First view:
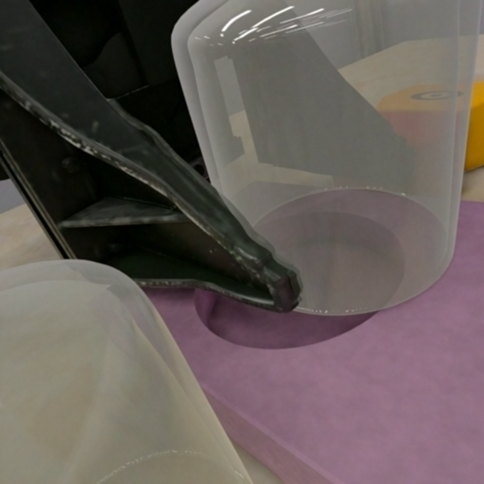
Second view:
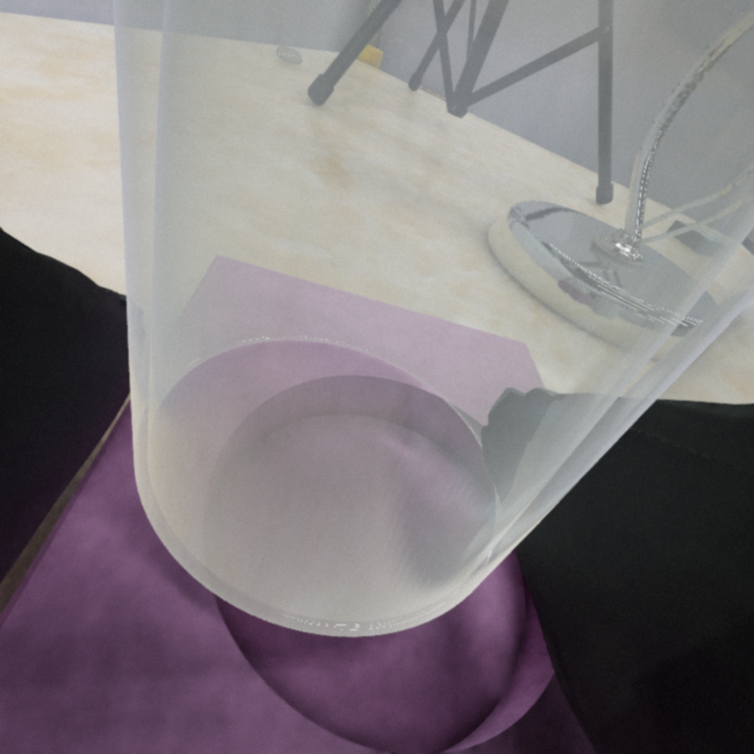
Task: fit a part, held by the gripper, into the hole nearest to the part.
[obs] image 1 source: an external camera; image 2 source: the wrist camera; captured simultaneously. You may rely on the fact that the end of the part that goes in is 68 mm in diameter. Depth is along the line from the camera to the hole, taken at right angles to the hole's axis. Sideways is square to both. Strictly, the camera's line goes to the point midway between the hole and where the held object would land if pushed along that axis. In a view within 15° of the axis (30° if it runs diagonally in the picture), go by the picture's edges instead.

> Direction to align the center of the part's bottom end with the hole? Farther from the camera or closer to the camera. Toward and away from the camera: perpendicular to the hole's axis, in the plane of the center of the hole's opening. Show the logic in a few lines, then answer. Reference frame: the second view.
The second view: leading end at (339, 441), hole at (401, 507)
The first view: leading end at (336, 238), hole at (292, 266)
Let g be the gap along the axis, d the offset away from the second view's camera, and s the offset to the right in the second view
s ≈ -16.4 mm
In the second view it looks 2.3 mm out along the axis: 0.59 g + 0.79 d + 0.13 s = 2.3
In the first view it looks 4.8 mm out along the axis: 0.81 g - 0.55 d - 0.19 s = 4.8
Solving: g = 3.9 mm, d = 2.7 mm
=> Closer
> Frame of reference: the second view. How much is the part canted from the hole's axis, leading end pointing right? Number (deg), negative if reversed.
3
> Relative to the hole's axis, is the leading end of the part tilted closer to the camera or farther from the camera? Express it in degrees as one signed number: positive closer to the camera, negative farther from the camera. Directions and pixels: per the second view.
5
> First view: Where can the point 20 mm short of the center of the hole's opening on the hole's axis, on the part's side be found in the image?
(277, 215)
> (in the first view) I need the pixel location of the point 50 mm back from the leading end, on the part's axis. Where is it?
(320, 81)
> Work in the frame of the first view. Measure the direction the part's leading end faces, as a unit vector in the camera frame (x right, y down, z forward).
[0.22, 0.80, 0.56]
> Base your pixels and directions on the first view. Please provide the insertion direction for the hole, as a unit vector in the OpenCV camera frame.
[0.30, 0.81, 0.50]
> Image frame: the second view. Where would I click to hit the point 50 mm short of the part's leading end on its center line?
(443, 167)
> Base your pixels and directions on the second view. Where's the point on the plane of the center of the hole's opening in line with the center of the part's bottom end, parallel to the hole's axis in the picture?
(334, 453)
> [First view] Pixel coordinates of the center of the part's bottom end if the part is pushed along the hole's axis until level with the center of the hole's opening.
(338, 248)
